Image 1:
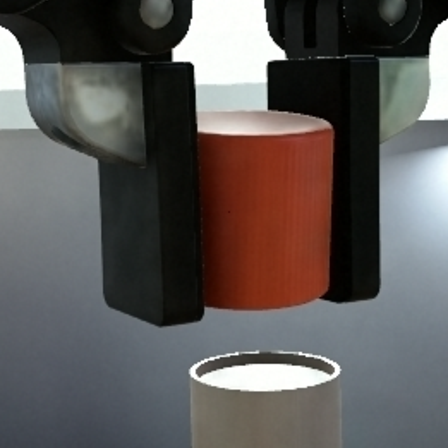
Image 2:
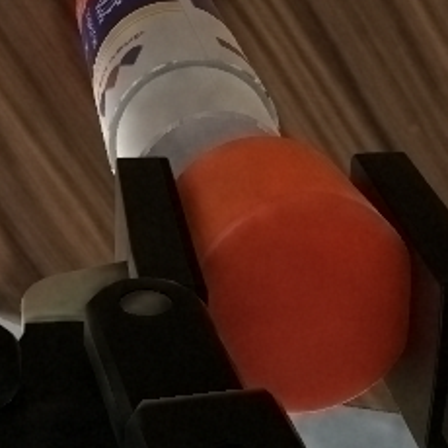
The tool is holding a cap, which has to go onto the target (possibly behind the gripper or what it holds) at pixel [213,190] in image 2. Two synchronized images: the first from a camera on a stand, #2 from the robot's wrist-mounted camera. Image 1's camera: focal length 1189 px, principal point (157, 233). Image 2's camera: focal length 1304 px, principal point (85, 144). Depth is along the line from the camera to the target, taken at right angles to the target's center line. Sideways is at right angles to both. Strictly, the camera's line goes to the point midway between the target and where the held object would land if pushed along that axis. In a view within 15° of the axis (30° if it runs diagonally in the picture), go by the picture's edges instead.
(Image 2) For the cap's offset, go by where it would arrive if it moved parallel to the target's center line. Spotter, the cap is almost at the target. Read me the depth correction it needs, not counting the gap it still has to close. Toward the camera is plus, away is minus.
+1.7 mm
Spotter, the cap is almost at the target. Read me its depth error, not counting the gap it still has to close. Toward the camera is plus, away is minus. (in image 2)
-1.7 mm
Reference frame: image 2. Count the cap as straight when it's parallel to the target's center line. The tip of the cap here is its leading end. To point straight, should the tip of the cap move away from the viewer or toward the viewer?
toward
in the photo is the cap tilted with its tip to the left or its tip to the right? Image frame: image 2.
left
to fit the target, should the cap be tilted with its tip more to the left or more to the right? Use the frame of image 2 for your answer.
right
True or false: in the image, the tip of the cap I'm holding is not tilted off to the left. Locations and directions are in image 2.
False
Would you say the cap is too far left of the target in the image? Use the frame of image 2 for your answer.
No
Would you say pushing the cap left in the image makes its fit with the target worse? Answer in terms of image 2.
No
